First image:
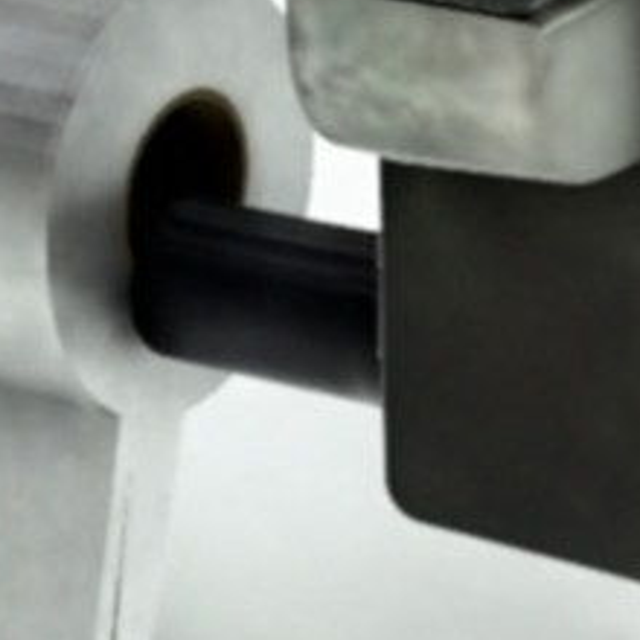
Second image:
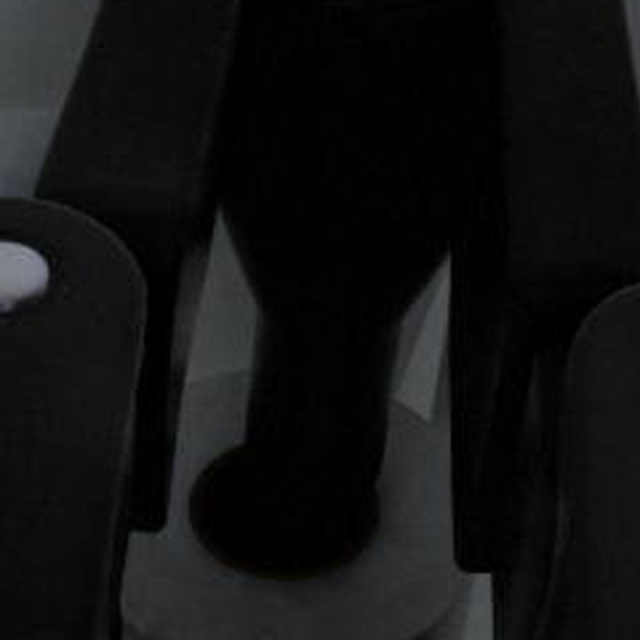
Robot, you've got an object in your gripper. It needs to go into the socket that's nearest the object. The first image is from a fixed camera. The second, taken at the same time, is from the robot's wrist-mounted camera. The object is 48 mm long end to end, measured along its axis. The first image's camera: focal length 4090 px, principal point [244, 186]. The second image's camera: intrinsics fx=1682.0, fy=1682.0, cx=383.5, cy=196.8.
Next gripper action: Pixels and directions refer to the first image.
Move the object 5.2 mm up in the image. Then slide it straight in.
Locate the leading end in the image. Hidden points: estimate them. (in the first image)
[176, 275]
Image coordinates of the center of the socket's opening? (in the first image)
[186, 195]
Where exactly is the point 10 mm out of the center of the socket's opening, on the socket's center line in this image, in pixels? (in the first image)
[313, 222]
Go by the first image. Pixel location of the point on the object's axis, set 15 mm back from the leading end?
[367, 317]
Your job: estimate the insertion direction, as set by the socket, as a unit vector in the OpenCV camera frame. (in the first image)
[-0.82, -0.17, 0.55]
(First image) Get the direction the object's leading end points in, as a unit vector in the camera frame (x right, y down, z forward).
[-0.81, -0.16, 0.56]
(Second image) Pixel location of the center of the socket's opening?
[284, 505]
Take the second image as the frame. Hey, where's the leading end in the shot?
[312, 458]
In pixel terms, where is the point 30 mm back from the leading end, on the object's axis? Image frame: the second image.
[350, 149]
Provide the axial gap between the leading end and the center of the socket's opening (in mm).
0.2 mm
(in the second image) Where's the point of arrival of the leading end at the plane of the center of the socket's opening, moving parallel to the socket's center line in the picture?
[312, 460]
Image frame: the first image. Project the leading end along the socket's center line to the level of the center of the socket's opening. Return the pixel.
[173, 274]
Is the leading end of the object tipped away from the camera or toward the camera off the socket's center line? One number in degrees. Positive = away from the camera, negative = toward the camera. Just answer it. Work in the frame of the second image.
1
